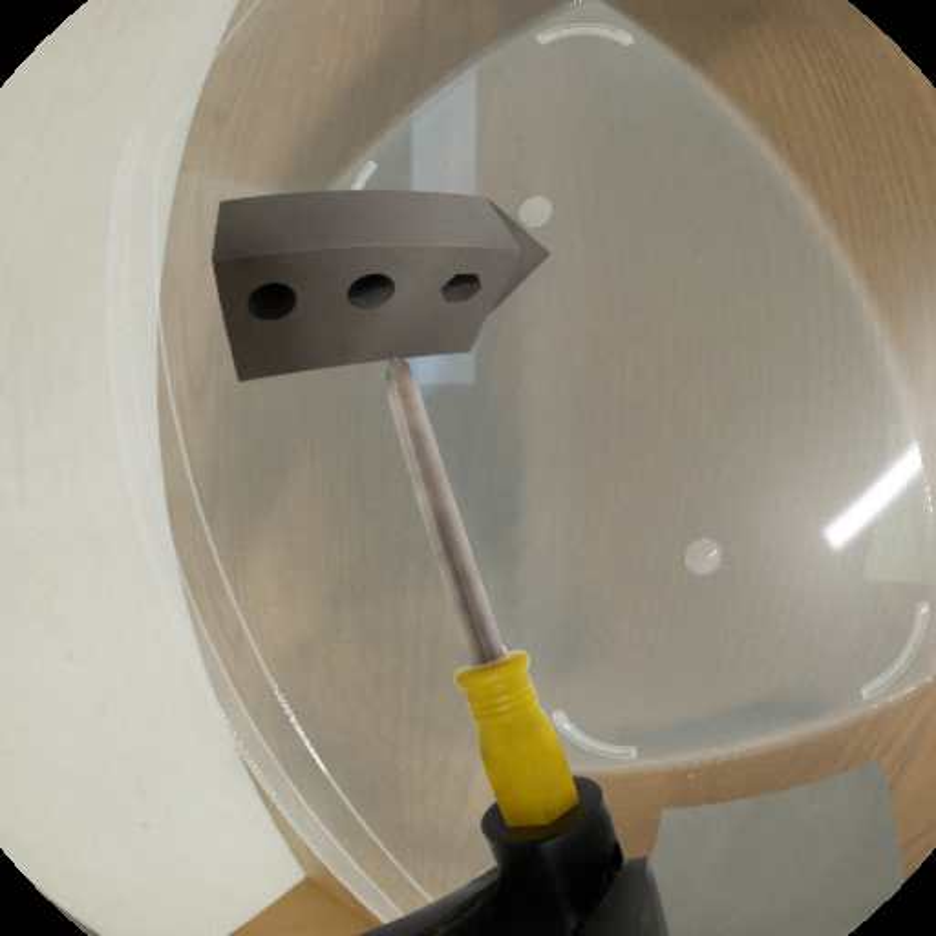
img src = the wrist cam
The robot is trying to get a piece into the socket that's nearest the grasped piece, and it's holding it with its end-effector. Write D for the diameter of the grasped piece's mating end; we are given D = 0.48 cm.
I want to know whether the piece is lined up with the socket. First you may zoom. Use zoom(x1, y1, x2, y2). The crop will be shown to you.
zoom(180, 160, 590, 570)
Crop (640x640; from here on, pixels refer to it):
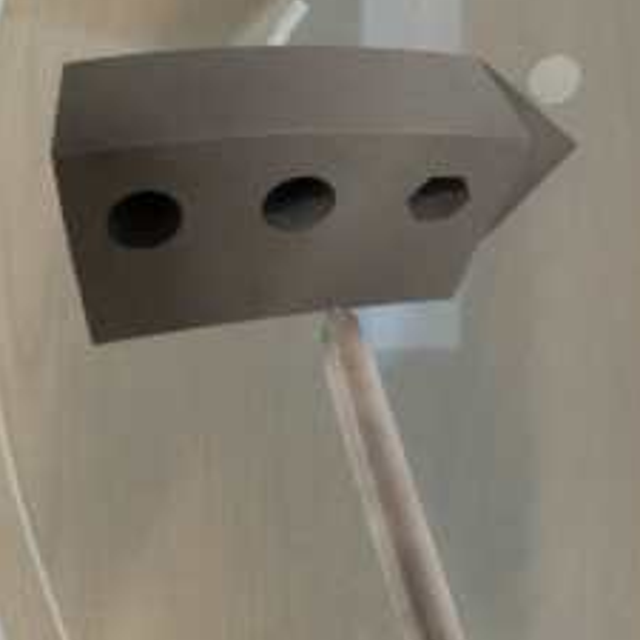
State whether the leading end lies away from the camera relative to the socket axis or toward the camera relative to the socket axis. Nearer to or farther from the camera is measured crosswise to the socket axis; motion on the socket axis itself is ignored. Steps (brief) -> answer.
Leading end at (331, 301), socket at (298, 205)
Gap along the axis ≈ 16.7 mm
Pushed straight in, it lands at (299, 195)
Its miss has a component of 9.0 px toward the camera
Scale that way ≈ 5.84 px/mm
Offset = 9.0 / 5.84 = 1.5 mm
Final answer: Toward
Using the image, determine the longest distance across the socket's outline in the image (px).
76 px
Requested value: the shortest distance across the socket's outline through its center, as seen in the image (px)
52 px
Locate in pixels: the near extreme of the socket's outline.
(291, 178)
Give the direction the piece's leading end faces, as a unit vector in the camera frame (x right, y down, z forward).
[-0.31, -0.90, 0.31]
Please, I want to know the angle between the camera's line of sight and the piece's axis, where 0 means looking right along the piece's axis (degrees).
54 degrees
